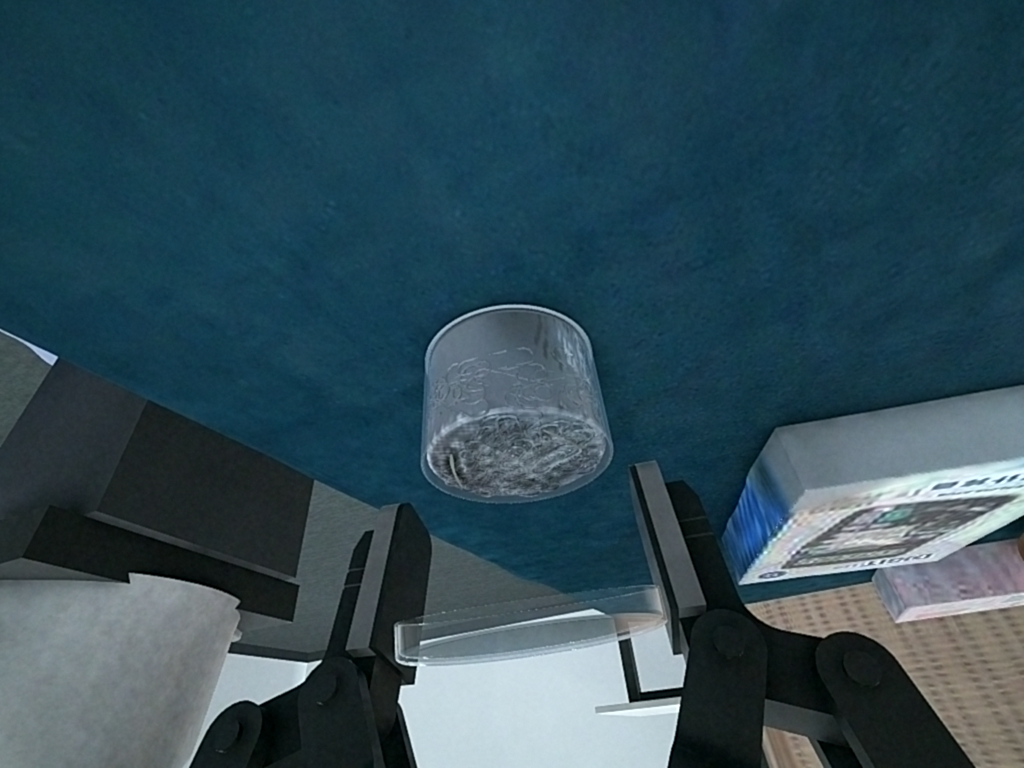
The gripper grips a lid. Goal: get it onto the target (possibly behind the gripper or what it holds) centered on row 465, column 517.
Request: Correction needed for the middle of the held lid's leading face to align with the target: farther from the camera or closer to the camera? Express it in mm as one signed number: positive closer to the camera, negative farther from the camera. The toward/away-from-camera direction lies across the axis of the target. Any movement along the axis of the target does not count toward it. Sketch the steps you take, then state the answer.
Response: Leading end at [528, 603], target at [517, 465]
Gap along the axis ≈ 42.0 mm
Pushed straight on, it lands at [514, 443]
Its miss has a component of 22.3 px closer to the camera
Scale that way ≈ 1.67 px/mm
Offset = 22.3 / 1.67 = 13.4 mm
Answer: -13.4

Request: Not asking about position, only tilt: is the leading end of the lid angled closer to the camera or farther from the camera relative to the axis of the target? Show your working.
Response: If it were straight, the lid would be seen about 77° from end-on
It's seen about 92° from end-on
Its back end leans 92 - 77 = 15° farther from the camera, so its leading end points closer to the camera
Answer: closer

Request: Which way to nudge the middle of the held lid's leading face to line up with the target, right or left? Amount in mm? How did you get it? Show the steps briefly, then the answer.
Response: Leading end at [528, 603], target at [517, 465]
Gap along the axis ≈ 42.0 mm
Pushed straight on, it lands at [514, 443]
Its miss has a component of 1.4 px left
Scale that way ≈ 3.44 px/mm
Offset = 1.4 / 3.44 = 0.4 mm
Answer: 0.4 mm right

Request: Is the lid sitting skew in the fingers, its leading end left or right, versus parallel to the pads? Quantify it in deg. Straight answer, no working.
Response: 0°

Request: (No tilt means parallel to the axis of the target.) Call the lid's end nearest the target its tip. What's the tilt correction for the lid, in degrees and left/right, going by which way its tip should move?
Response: 3° right

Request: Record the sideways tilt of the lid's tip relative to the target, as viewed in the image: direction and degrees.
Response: Left, 3°
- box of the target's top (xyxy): [420, 411, 613, 504]
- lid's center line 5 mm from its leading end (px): [531, 627]
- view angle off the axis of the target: 62°
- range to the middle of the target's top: 14.9 cm
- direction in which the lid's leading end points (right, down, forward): [-0.13, -0.92, 0.37]
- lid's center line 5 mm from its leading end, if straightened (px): [530, 627]
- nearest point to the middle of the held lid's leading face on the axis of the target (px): [530, 616]
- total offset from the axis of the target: 13.3 mm
